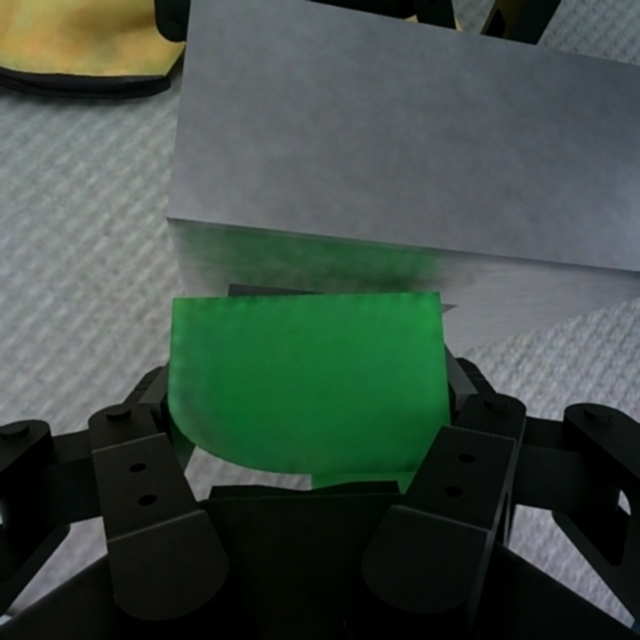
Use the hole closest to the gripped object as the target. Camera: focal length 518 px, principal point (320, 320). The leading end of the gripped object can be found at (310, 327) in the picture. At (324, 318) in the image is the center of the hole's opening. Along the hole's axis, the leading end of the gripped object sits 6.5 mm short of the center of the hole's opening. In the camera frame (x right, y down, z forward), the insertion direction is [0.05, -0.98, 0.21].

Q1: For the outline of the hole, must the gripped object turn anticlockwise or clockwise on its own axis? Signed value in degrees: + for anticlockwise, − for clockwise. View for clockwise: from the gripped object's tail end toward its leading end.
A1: -12

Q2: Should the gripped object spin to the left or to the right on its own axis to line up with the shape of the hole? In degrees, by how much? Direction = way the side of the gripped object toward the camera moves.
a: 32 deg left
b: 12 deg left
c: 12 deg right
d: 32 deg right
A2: c

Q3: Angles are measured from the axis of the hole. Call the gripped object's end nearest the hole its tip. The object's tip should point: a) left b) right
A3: b

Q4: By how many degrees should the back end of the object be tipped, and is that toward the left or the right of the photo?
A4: 4°, toward the left.

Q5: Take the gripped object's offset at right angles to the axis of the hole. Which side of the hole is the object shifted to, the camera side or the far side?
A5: The camera side, 16.6 mm.

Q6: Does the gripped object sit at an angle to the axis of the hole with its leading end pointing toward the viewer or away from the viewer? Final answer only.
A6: Away

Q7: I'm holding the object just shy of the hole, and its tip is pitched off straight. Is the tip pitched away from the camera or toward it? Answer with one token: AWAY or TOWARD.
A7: AWAY

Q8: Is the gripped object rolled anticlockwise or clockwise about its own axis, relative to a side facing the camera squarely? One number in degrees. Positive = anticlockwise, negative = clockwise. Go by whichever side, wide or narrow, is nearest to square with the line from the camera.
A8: 2

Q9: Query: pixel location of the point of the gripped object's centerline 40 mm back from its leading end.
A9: (312, 469)

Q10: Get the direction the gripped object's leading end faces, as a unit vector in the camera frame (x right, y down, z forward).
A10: [-0.02, -0.97, 0.26]

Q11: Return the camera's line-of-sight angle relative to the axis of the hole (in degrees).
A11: 78 deg

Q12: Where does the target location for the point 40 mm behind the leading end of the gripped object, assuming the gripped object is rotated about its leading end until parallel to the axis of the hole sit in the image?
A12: (303, 469)

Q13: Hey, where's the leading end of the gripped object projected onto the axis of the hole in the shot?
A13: (323, 338)

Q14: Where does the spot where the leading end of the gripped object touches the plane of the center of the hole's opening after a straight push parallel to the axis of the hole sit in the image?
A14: (311, 306)
